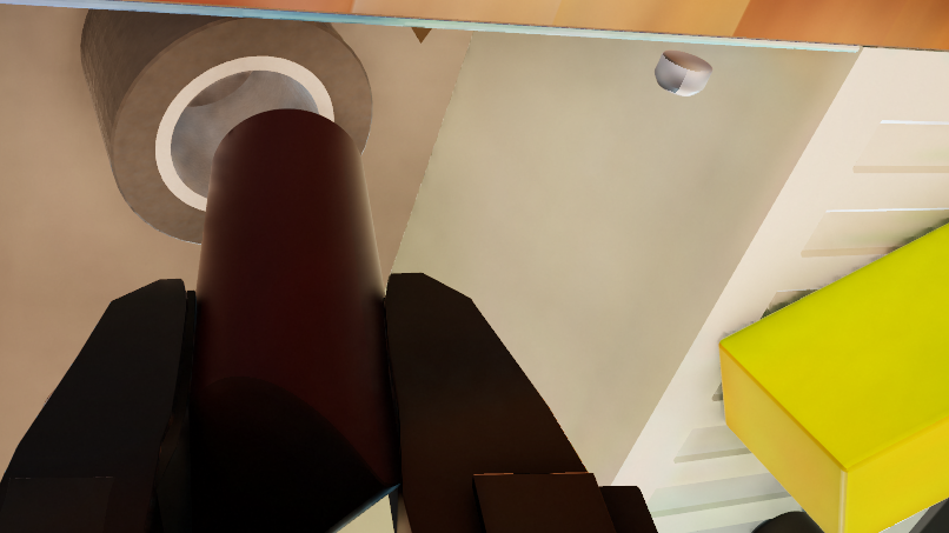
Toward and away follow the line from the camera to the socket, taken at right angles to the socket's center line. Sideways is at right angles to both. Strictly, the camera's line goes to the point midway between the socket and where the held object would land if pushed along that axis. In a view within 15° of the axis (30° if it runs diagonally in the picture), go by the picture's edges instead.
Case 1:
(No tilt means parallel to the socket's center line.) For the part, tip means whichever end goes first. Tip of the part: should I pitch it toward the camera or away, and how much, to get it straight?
Toward, 12°
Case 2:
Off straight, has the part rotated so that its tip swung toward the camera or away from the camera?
Away from the camera
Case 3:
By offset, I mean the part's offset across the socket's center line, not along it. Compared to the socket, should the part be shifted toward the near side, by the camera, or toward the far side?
Toward the far side, 2.8 mm.
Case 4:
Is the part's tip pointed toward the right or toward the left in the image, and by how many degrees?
Toward the right, 15°
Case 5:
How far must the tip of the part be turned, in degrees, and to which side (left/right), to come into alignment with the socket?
15 degrees, left
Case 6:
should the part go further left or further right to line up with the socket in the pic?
further left
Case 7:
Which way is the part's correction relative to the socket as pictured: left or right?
Left
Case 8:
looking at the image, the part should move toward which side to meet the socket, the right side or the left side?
the left side
